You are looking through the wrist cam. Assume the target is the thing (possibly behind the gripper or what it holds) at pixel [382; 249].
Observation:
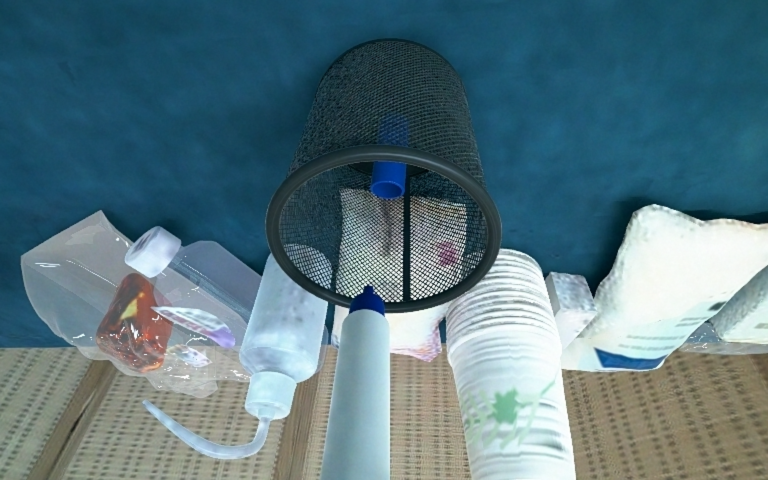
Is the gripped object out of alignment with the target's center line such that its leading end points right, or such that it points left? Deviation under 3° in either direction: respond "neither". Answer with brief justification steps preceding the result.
Leading end at (368, 288)
50 mm back along its center line: (361, 387)
If it were straight, that would be at (357, 414)
The difference has a component of 2.2 px right
At about 3.26 px/mm, that's 2.2 / 3.26 = 0.7 mm
Its back end leans asin(0.7 / 50) = 1° that way, so its leading end points left
So: neither
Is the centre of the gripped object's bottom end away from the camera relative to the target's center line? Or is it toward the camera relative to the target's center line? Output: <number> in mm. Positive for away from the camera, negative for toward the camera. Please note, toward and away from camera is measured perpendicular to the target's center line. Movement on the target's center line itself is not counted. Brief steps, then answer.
Leading end at (368, 288), target at (382, 249)
Gap along the axis ≈ 8.3 mm
Pushed straight in, it lands at (370, 272)
Its miss has a component of 24.4 px away from the camera
Scale that way ≈ 1.64 px/mm
Offset = 24.4 / 1.64 = 14.9 mm
So: 14.9
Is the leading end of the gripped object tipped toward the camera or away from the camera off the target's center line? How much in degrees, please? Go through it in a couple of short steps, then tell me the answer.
If it were straight, the gripped object would be seen about 53° from end-on
It's seen about 36° from end-on
Its back end leans 53 - 36 = 17° toward the camera, so its leading end points away from the camera
So: away, 17°
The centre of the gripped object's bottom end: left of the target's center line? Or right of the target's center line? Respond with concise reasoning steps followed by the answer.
Leading end at (368, 288), target at (382, 249)
Gap along the axis ≈ 8.3 mm
Pushed straight in, it lands at (370, 272)
Its miss has a component of 10.6 px left
Scale that way ≈ 2.51 px/mm
Offset = 10.6 / 2.51 = 4.2 mm
So: left
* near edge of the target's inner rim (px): (390, 161)
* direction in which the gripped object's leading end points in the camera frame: [0.01, -0.49, 0.87]
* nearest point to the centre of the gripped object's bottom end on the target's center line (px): (381, 265)
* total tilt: 17°
